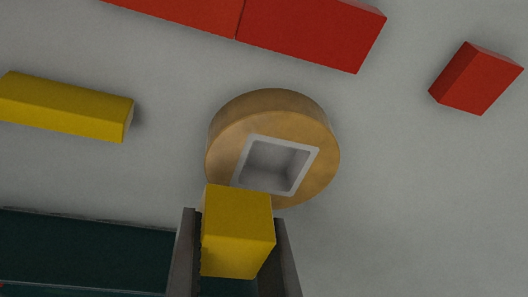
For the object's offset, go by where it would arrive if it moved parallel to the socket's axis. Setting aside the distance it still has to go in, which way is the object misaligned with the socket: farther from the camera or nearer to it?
Nearer
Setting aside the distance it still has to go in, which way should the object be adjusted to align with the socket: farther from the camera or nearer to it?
Farther
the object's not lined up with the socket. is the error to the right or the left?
to the left
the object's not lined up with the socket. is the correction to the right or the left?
to the right
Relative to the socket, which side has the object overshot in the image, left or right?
Left
